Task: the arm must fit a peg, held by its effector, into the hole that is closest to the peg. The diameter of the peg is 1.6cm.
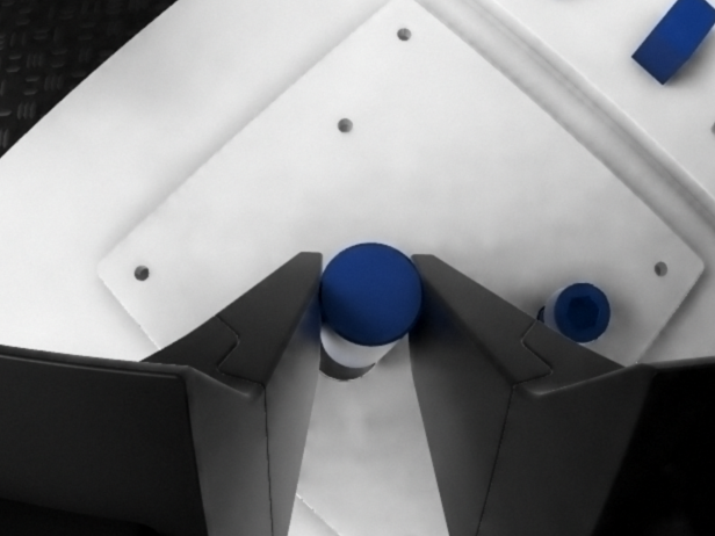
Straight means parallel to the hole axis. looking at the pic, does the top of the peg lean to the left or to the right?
right

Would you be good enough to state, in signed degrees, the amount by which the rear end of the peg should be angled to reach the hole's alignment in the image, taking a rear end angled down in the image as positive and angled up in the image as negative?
+4°

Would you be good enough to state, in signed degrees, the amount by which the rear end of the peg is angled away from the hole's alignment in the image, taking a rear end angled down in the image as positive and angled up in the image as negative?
-4°

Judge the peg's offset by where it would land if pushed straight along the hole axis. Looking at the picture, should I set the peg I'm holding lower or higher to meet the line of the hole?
lower

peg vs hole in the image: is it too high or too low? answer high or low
high

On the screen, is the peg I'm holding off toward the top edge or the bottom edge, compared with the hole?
top

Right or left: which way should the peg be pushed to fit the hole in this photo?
It should be pushed to the left.

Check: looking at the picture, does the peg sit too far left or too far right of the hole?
Too far right
